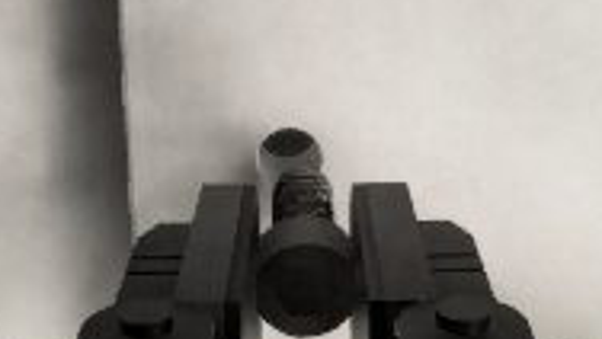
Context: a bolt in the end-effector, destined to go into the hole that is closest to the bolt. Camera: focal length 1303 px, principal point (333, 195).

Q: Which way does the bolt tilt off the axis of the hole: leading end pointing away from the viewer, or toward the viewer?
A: toward

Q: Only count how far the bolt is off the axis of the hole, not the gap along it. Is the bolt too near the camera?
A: No

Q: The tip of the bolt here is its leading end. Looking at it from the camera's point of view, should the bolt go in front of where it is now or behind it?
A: front

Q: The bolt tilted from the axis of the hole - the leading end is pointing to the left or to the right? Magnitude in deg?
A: 1.4 degrees right

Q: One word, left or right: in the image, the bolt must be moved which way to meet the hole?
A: left

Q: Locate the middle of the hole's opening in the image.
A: (289, 159)

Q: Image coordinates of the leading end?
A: (302, 194)

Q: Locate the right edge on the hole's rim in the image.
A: (321, 157)

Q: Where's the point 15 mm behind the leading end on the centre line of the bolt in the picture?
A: (304, 242)

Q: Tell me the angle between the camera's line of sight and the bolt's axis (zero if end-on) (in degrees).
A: 24.0

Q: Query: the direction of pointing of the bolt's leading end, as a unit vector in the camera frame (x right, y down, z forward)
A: [-0.04, -0.41, 0.91]

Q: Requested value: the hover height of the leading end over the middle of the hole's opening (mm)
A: 6

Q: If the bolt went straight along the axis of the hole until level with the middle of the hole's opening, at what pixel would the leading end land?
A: (301, 179)

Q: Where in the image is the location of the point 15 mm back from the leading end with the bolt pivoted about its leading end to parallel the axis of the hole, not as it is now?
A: (306, 236)
